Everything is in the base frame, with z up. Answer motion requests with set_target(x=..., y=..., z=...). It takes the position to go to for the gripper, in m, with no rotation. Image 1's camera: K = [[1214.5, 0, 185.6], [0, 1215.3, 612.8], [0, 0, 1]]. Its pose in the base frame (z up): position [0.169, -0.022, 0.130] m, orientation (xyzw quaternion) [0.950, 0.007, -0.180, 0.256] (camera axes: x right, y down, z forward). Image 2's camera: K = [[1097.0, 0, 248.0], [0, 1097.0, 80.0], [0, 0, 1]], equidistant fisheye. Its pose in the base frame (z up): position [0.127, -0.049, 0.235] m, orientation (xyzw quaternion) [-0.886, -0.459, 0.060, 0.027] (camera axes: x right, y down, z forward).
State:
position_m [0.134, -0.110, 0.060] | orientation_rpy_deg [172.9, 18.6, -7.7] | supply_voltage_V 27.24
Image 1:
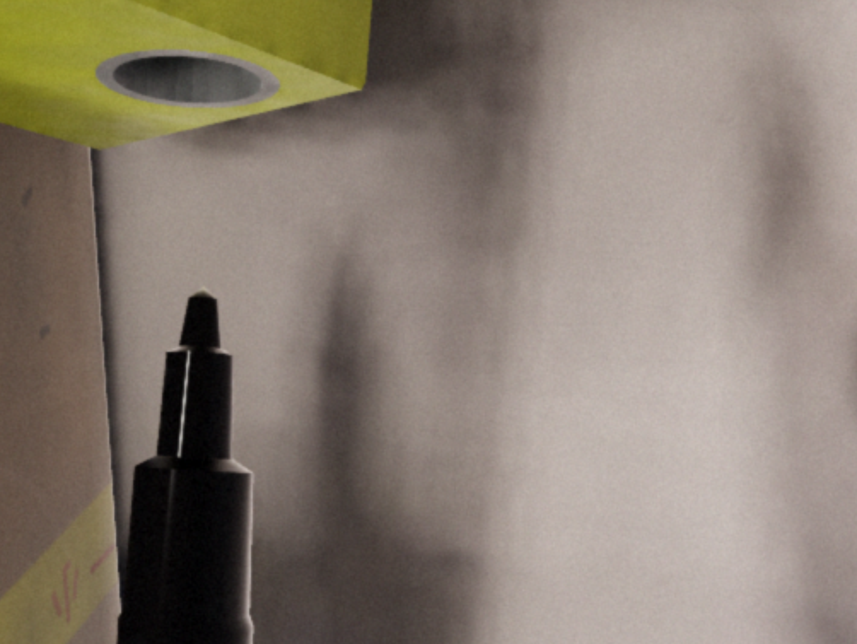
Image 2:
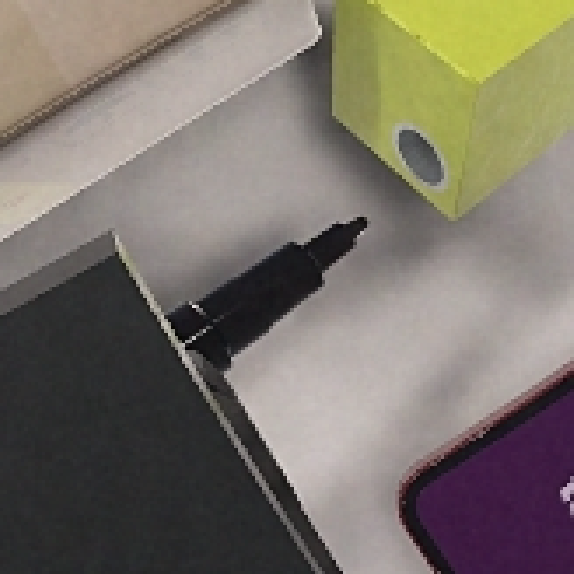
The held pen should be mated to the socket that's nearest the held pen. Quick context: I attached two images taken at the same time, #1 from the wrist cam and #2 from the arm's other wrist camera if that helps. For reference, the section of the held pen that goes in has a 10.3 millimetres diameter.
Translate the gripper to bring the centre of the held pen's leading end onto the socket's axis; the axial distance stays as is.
set_target(x=0.131, y=-0.111, z=0.058)

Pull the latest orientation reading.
[172.9, 18.6, -7.7]
